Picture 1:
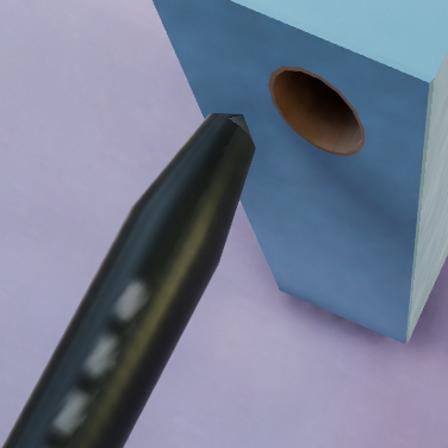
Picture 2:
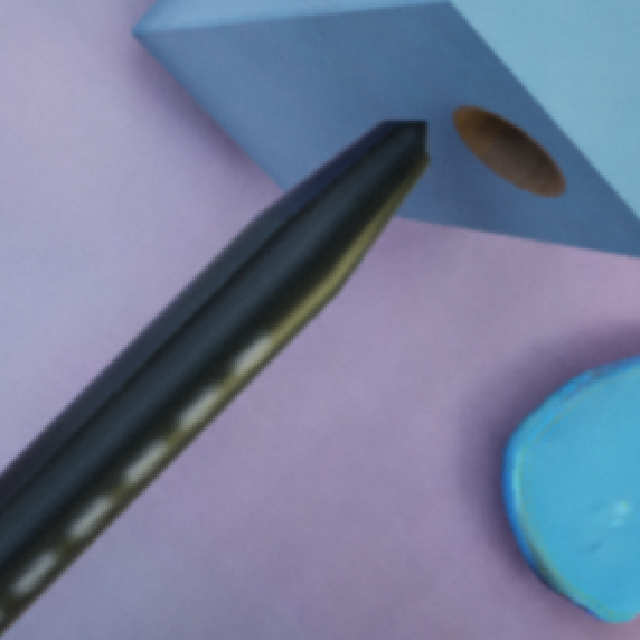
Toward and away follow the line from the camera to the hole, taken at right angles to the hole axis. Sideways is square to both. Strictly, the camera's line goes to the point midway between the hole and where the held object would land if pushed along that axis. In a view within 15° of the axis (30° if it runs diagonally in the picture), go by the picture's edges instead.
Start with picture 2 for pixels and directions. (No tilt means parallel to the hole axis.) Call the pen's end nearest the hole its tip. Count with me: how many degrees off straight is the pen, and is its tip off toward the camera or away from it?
2 degrees, toward the camera.
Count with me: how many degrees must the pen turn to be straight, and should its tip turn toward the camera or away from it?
2 degrees, away from the camera.
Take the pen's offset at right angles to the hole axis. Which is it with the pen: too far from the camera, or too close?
Too close to the camera, 3.3 mm.
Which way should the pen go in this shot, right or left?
It should go right.
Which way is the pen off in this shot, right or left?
It's off to the left.
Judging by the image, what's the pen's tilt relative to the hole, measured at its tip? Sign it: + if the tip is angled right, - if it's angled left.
3°
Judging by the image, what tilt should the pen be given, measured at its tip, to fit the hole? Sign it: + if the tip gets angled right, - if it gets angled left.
-3°
